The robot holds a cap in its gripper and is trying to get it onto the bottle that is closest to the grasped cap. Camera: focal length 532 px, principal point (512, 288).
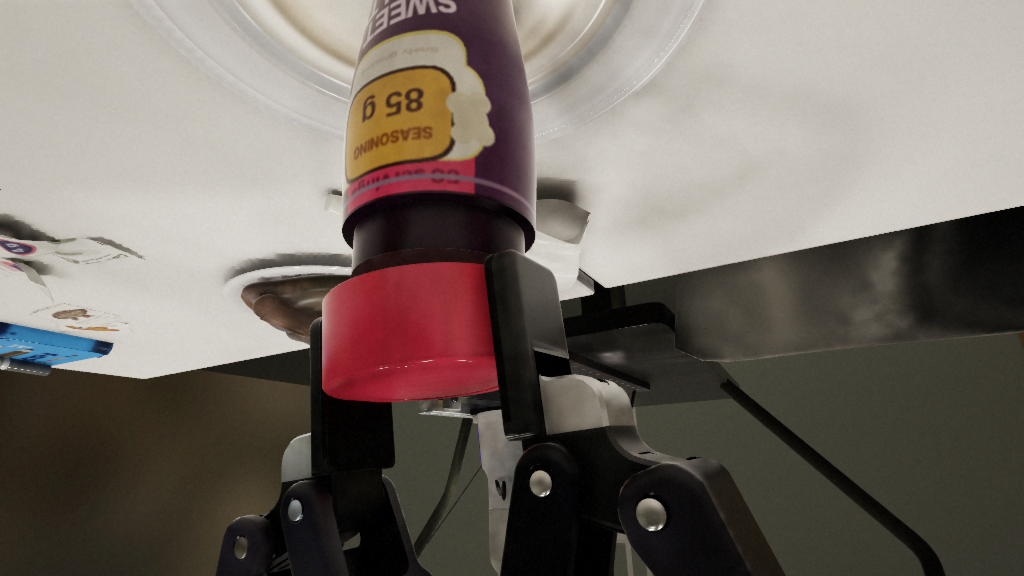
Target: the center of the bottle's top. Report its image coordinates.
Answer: (440, 282)

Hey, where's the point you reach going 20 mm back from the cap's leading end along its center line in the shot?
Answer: (436, 383)

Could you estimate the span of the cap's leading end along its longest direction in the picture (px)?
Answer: 211 px

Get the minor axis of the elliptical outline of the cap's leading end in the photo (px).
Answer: 66 px

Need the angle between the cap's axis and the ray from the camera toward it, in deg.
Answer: 72 deg

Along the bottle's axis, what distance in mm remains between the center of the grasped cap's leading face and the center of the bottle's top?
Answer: 4.7 mm

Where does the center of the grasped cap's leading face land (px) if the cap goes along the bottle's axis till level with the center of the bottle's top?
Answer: (431, 282)

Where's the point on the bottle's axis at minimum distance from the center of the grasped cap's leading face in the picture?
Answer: (440, 300)

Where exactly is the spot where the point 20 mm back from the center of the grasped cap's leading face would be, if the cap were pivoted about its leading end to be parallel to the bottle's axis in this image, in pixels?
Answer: (429, 384)

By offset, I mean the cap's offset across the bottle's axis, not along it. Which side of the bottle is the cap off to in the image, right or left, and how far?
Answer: Left, 2.1 mm

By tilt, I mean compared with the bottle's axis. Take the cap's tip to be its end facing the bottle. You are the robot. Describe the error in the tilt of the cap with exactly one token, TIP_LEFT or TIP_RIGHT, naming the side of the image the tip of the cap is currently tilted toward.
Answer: TIP_LEFT

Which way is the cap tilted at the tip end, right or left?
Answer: Left
